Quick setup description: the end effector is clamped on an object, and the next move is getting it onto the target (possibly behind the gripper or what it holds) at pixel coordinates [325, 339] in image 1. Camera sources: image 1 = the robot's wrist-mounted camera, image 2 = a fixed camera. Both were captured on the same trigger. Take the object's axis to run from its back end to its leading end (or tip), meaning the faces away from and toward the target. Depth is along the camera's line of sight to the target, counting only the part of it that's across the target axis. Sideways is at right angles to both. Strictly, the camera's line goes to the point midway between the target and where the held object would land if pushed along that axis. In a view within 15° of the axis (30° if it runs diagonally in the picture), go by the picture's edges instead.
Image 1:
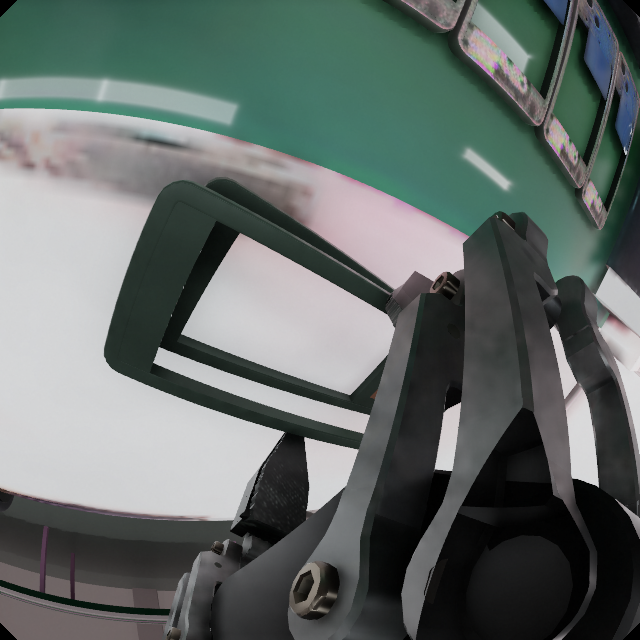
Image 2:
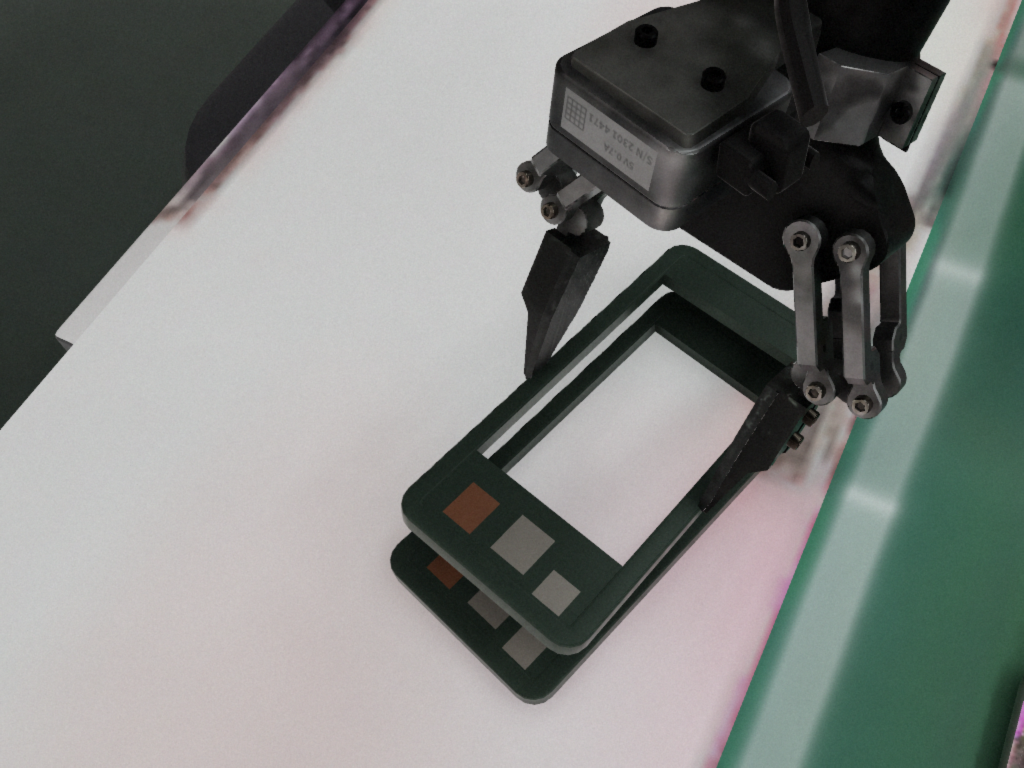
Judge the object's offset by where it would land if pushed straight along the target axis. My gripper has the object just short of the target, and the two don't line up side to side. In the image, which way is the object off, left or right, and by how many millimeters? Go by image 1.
Left, 6.1 mm
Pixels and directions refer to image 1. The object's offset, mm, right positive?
-6.1 mm
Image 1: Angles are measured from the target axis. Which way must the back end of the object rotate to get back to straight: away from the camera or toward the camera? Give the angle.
Away from the camera, 8.1°
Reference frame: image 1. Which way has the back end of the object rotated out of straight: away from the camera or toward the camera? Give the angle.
Toward the camera, 8.1°
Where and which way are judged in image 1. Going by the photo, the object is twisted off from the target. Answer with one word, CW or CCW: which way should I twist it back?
CW
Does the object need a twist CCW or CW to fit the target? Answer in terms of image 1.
It needs a 3.5° twist CW.
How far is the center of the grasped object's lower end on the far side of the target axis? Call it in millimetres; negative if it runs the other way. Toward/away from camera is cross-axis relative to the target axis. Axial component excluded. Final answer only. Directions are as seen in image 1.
-8.5
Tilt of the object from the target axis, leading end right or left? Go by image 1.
right
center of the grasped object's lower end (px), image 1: (321, 360)
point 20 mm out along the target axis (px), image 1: (340, 366)
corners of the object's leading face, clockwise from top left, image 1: (174, 170), (480, 354), (396, 450), (105, 355)
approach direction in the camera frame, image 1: [-0.31, -0.54, 0.78]
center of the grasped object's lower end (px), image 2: (631, 427)
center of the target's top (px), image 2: (612, 472)
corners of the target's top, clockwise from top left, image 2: (378, 559), (675, 281), (832, 390), (533, 712)
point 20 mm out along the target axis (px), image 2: (613, 447)
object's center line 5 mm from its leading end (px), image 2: (633, 419)
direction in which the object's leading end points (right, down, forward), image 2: [-0.06, 0.57, 0.82]
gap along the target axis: 19.6 mm
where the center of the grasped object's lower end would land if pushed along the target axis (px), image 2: (629, 452)
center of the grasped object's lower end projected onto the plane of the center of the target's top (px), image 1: (308, 333)
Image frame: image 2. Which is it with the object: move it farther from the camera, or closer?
Move it closer to the camera, 8.8 mm.
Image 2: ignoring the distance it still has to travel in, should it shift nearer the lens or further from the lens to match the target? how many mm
nearer the lens, 8.8 mm
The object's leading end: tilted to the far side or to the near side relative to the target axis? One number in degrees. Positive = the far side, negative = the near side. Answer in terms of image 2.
-4.7
